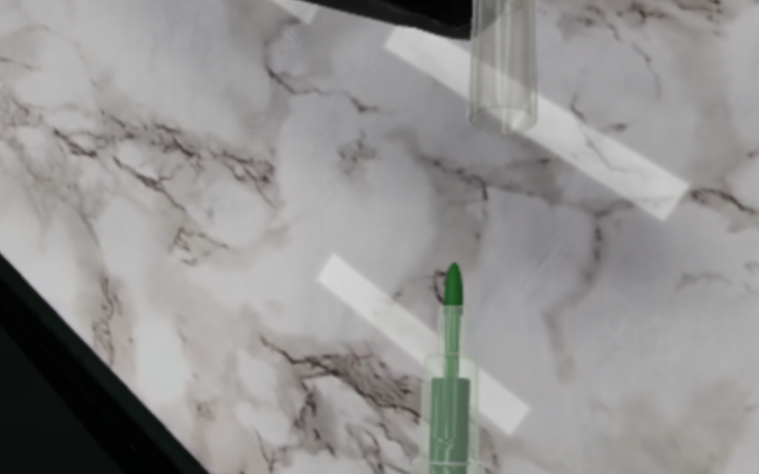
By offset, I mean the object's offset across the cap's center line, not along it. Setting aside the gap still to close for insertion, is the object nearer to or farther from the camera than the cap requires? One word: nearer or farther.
nearer

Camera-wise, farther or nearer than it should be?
Nearer

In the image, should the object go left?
No

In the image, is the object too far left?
Yes

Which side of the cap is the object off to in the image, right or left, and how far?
Left, 6.4 mm
